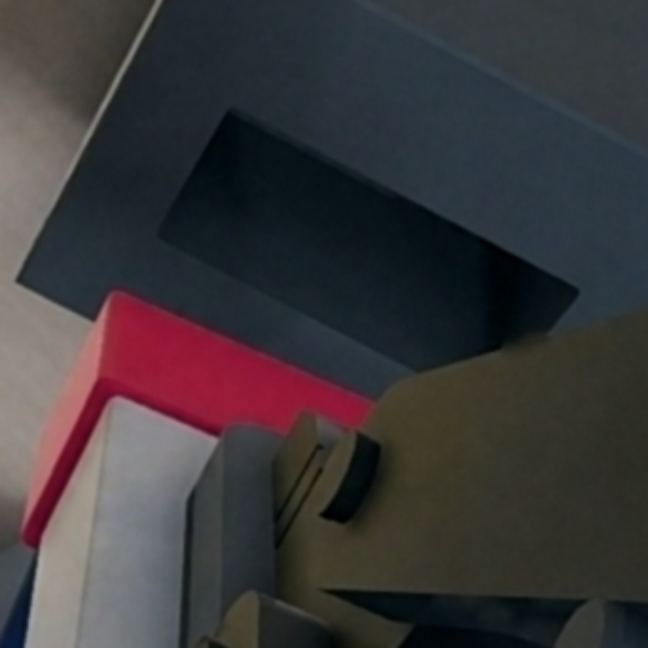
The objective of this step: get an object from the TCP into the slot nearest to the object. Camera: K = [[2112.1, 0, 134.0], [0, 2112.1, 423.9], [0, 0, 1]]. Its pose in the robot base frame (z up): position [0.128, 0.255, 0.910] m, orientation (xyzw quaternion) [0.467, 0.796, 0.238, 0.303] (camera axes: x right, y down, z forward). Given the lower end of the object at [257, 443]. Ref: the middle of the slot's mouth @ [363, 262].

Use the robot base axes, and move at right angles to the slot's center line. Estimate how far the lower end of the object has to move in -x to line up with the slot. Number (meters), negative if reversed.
0.0041
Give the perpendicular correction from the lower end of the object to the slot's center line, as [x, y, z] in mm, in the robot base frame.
[-4.1, 3.7, 0.0]
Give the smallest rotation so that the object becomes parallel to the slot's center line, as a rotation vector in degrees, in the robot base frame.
[4, 22, 0]
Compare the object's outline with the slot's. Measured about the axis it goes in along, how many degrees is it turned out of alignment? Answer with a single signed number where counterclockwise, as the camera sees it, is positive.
+1.8 degrees
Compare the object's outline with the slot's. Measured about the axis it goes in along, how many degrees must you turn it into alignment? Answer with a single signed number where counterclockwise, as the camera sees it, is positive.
-1.8 degrees
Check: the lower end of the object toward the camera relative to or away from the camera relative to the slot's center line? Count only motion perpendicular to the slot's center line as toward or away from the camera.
Away
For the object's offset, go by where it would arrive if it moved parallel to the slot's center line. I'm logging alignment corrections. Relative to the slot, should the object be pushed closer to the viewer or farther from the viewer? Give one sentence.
It should be pushed closer to the viewer.
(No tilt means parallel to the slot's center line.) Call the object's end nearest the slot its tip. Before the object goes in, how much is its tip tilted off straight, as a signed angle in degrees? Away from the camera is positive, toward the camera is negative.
+21.0°
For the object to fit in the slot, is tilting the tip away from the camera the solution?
No
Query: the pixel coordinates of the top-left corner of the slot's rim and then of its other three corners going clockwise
[230, 104], [583, 290], [486, 408], [153, 236]
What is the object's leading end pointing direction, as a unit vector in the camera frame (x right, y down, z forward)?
[0.04, -0.41, 0.91]
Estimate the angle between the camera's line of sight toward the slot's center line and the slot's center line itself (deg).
39.2°
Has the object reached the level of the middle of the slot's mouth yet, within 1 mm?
No
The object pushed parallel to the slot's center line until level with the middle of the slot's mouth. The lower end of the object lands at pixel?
[313, 272]
